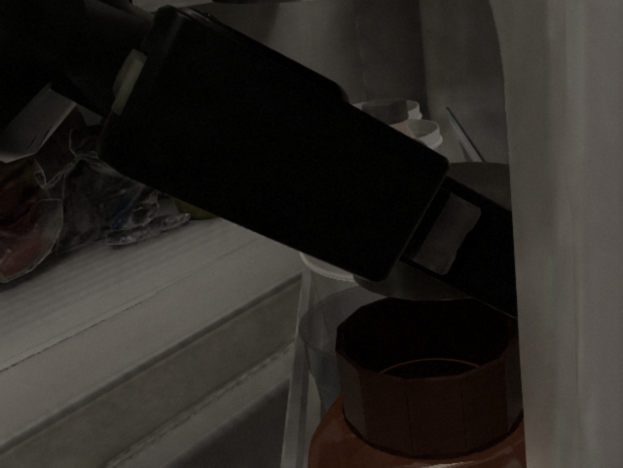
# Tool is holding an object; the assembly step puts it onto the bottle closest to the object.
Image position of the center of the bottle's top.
[425, 330]
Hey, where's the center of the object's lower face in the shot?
[447, 263]
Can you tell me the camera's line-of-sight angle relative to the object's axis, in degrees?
70
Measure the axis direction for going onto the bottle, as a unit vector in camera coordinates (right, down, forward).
[0.13, 0.93, 0.34]
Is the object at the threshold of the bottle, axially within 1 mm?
no
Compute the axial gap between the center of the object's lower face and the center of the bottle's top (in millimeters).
8.9
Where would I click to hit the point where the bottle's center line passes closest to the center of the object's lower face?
[422, 299]
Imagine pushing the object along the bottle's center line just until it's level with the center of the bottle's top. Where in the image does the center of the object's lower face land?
[449, 291]
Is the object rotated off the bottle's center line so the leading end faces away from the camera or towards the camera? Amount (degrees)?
4 degrees towards
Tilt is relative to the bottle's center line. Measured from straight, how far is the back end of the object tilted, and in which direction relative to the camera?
4°, away from the camera
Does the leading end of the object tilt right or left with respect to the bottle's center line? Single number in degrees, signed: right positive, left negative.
1
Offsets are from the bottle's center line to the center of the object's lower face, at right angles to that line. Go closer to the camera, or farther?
Closer.
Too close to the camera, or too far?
Too far.
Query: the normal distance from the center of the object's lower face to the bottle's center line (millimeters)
23.0
